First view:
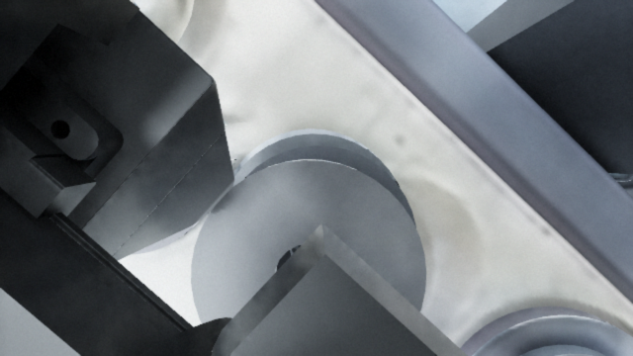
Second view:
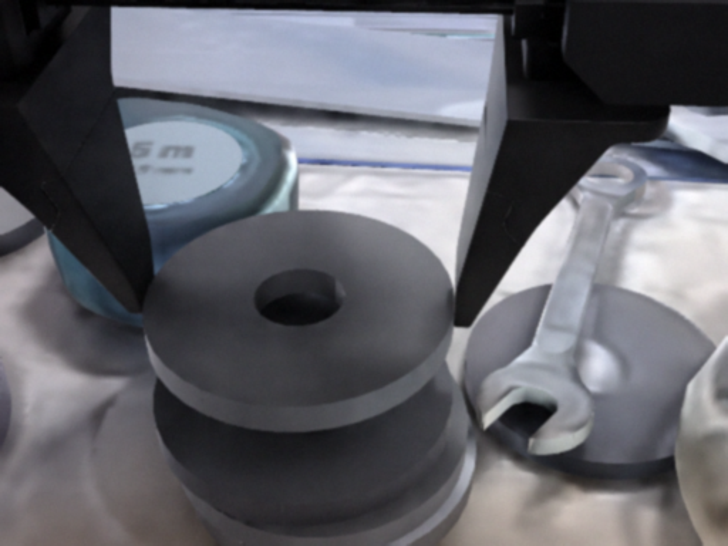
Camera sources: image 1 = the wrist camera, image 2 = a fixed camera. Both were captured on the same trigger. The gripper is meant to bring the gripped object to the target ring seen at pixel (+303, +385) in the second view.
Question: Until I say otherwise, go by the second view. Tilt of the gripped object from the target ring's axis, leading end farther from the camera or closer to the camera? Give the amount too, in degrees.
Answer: closer, 1°
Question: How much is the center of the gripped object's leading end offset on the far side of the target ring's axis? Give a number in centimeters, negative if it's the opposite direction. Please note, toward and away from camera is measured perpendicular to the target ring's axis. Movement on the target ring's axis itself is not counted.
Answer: 0.59
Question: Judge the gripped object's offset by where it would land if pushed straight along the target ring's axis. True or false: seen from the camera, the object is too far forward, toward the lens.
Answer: False
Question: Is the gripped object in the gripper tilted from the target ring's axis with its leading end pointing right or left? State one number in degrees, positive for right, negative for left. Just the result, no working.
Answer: 1
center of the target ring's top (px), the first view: (318, 245)
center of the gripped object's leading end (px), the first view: (309, 270)
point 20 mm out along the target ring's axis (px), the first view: (319, 259)
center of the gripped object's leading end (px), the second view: (300, 320)
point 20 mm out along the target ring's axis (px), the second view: (300, 325)
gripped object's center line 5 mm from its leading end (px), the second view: (299, 304)
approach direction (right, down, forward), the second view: [0.00, 0.78, 0.63]
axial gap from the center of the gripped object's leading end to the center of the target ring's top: 1.63 cm
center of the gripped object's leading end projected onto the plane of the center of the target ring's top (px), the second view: (303, 369)
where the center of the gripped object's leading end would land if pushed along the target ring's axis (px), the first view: (309, 258)
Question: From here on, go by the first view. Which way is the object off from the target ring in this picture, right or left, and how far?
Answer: Left, 3.4 mm
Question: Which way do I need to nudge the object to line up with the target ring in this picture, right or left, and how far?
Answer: Right, 3.4 mm
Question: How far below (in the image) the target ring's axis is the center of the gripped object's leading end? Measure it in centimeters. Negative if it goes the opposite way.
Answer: 0.48
